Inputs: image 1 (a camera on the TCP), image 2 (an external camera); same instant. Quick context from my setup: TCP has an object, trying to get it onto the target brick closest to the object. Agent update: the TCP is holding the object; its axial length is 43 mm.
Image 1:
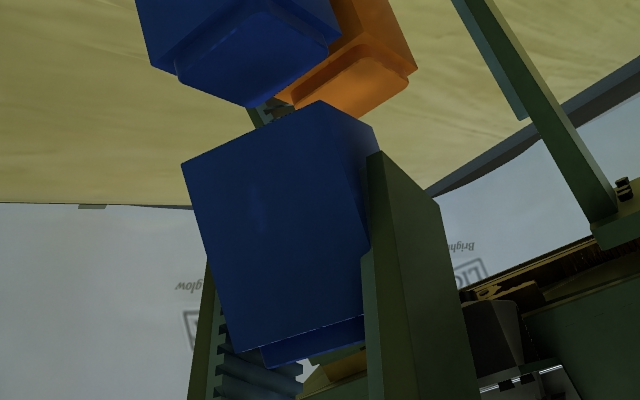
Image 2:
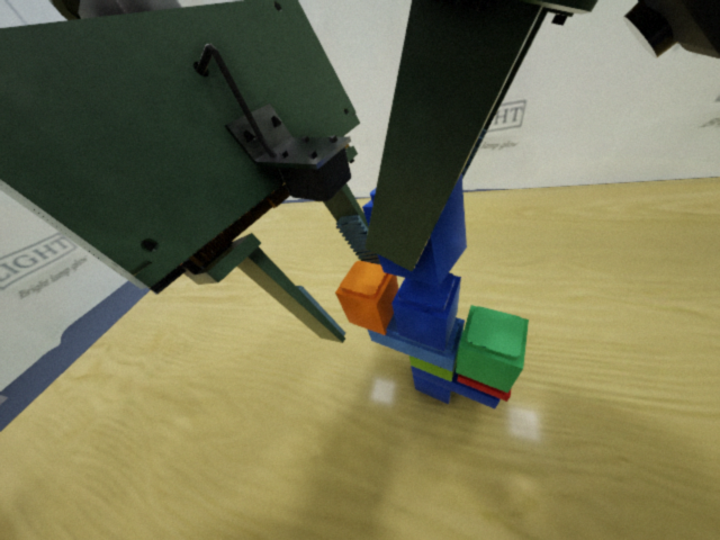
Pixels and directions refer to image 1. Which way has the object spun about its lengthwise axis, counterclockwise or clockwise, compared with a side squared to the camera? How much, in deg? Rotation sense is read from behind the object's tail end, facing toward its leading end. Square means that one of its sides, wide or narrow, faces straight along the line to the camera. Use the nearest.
22 degrees counterclockwise

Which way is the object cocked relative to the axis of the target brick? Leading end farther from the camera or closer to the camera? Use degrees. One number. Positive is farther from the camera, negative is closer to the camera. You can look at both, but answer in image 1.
-11

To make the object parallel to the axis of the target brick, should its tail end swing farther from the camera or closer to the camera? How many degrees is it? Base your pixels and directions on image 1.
11 degrees closer

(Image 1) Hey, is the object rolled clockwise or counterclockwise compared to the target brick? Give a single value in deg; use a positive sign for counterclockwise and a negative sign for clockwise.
-9

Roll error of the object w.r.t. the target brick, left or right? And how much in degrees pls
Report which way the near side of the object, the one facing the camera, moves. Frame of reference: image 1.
9 degrees right
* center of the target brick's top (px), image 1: [256, 66]
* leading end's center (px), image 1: [282, 143]
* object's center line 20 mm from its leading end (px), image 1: [311, 231]
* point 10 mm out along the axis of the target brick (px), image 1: [268, 103]
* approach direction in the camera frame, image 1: [-0.30, -0.89, 0.34]
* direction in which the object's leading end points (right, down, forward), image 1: [-0.31, -0.94, 0.16]
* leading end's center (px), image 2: [424, 260]
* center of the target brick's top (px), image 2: [426, 284]
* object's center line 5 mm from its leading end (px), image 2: [422, 252]
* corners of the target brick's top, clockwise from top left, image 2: [412, 264], [456, 273], [443, 309], [395, 296]
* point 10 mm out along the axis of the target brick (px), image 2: [425, 273]
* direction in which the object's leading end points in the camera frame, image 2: [0.30, 0.77, 0.56]
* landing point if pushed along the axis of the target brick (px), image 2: [425, 284]
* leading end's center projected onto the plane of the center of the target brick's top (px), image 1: [258, 67]
